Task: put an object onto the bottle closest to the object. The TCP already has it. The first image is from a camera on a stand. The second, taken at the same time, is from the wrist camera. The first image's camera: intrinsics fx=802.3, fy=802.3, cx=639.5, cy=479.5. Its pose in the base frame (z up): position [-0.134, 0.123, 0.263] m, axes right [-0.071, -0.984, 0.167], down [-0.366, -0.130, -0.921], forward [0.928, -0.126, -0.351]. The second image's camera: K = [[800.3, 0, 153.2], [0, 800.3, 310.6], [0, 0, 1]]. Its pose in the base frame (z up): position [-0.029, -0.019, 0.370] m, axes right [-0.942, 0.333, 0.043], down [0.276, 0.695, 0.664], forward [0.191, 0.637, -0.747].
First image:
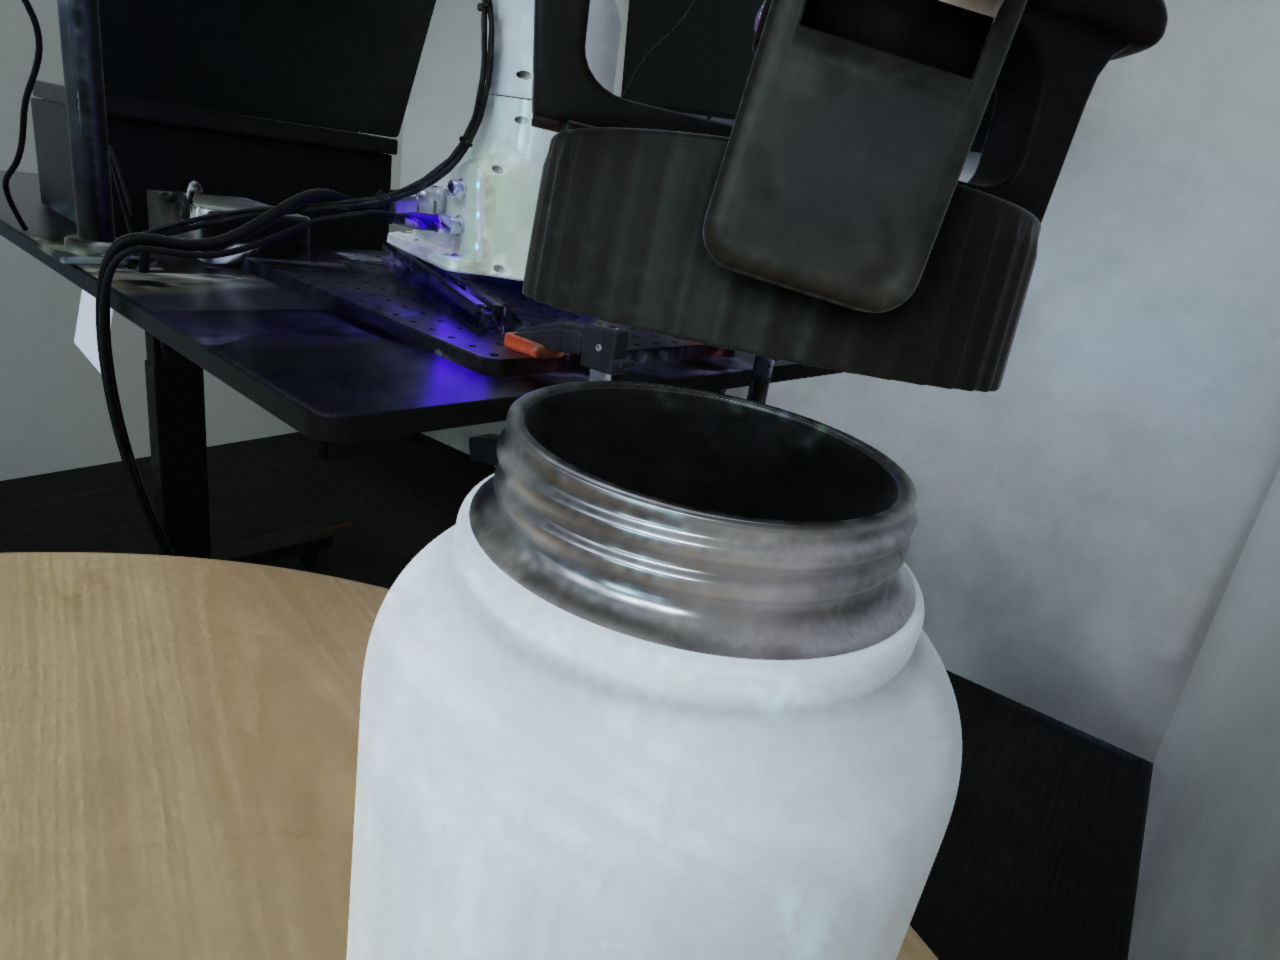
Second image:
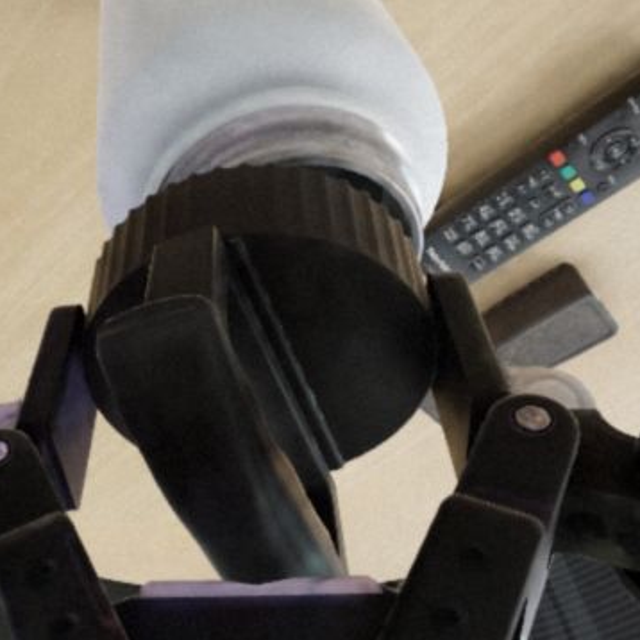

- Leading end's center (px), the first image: (753, 338)
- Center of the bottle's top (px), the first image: (712, 437)
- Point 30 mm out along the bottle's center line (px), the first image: (759, 218)
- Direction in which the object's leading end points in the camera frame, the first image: [-0.18, 0.95, 0.25]
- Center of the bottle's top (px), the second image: (294, 267)
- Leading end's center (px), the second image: (253, 302)
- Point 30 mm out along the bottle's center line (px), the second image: (320, 362)
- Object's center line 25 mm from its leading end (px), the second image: (257, 389)
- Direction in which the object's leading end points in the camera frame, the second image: [0.06, -0.67, 0.74]
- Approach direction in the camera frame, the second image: [-0.04, -0.66, 0.75]
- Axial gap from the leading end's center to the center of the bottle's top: 13.0 mm
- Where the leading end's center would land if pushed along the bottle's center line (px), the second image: (245, 263)
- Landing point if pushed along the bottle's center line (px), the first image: (735, 421)
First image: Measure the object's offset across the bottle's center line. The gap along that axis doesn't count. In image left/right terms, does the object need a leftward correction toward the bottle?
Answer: Yes
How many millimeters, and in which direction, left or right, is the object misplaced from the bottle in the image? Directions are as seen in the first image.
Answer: 2.7 mm, right
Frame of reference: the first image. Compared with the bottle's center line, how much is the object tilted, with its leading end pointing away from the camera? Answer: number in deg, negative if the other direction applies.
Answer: -6
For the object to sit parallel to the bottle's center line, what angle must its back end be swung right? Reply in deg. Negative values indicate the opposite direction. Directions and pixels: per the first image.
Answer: 0
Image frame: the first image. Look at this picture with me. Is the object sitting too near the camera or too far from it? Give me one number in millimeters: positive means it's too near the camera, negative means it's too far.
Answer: -11.1 mm
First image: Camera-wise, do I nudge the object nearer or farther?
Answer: nearer
